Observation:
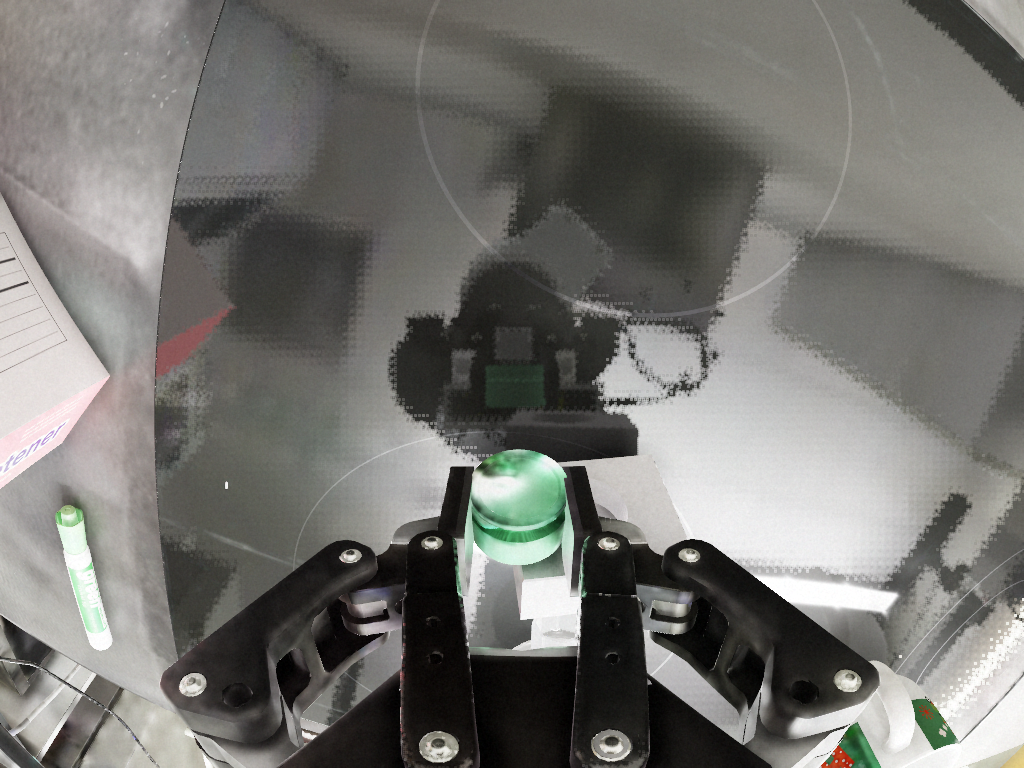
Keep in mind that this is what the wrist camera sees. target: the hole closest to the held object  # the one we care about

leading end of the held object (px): (518, 524)
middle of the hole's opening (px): (581, 510)
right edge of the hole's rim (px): (627, 514)
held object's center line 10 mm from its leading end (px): (518, 505)
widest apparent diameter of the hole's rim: 93 px
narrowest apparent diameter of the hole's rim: 70 px
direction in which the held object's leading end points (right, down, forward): [0.01, 0.77, 0.63]
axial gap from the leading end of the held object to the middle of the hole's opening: 4 mm
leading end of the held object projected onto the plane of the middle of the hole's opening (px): (517, 533)
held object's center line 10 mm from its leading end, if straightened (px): (518, 504)
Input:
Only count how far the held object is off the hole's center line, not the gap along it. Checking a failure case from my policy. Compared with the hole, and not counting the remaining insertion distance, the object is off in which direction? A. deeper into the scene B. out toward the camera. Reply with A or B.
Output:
B
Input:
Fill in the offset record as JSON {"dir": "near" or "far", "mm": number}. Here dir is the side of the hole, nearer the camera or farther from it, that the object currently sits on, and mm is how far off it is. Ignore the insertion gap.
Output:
{"dir": "near", "mm": 12}
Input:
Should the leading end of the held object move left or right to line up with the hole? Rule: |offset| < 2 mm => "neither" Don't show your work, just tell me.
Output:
right
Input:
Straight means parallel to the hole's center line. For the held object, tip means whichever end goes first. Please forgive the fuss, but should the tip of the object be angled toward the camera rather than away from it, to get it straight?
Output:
Yes
